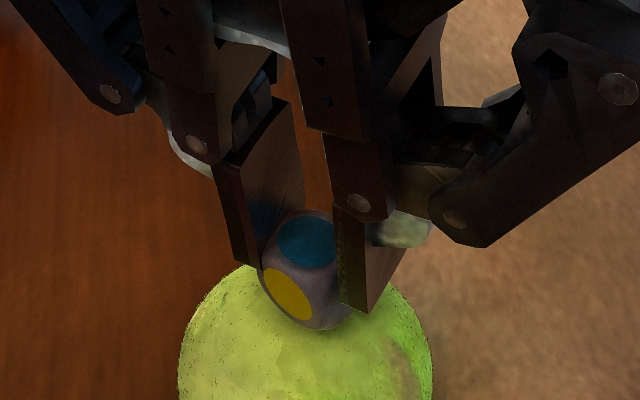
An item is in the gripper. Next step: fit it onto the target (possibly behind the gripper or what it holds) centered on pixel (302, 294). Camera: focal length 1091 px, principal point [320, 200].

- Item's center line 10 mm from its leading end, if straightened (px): [316, 267]
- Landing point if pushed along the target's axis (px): [317, 298]

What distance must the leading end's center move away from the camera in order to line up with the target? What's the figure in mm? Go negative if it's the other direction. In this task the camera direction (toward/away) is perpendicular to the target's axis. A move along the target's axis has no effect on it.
1.3
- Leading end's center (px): [317, 295]
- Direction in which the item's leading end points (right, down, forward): [0.03, 0.68, 0.73]
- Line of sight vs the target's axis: 39 degrees

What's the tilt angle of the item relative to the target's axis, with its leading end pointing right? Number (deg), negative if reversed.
0
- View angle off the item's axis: 38 degrees

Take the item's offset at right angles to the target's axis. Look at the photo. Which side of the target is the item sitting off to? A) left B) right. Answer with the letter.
B

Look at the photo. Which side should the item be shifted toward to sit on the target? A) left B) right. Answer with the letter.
A
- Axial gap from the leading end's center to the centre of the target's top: 1.1 mm
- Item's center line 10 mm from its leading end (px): [316, 268]
